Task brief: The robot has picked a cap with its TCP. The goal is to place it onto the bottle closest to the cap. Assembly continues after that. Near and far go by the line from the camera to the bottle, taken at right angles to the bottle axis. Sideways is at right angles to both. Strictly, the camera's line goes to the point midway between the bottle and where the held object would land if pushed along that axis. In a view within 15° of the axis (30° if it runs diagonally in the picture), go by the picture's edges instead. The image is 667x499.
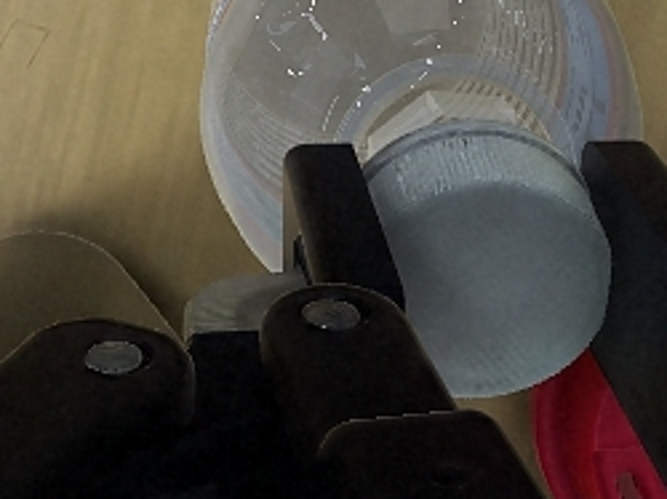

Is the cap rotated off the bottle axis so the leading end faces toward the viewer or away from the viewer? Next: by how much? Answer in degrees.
toward, 15°
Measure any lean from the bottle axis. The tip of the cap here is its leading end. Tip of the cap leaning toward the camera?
Yes
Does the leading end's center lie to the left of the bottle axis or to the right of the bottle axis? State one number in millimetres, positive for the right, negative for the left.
-2.3
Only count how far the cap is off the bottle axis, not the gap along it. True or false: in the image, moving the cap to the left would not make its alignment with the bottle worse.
False
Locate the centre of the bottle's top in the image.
(464, 198)
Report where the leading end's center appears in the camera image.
(461, 233)
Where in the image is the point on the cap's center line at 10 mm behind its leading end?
(479, 283)
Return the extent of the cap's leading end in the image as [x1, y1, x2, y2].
[331, 117, 593, 340]
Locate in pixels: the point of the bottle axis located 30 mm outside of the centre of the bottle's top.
(510, 275)
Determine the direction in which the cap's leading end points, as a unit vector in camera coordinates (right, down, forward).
[0.01, -0.43, 0.90]
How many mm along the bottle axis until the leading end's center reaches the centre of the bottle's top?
11.4 mm
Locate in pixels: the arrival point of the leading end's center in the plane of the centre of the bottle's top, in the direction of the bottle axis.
(447, 206)
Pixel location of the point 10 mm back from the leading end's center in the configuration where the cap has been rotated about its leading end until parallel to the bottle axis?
(475, 260)
